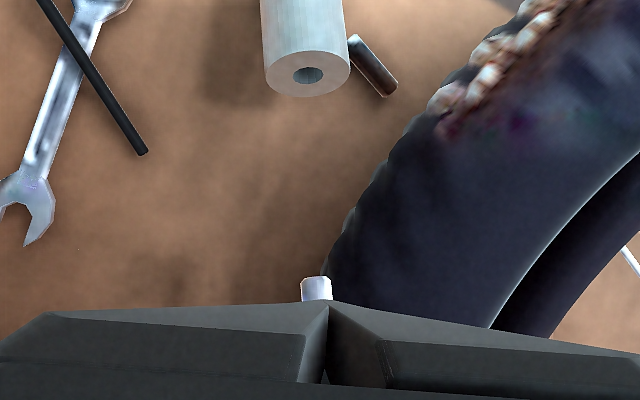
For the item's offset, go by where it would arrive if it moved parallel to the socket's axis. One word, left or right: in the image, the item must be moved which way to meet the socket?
right
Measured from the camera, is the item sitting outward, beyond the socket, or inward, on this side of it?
Inward
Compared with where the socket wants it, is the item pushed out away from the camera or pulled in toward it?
Pulled in
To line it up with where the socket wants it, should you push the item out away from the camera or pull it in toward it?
Push out
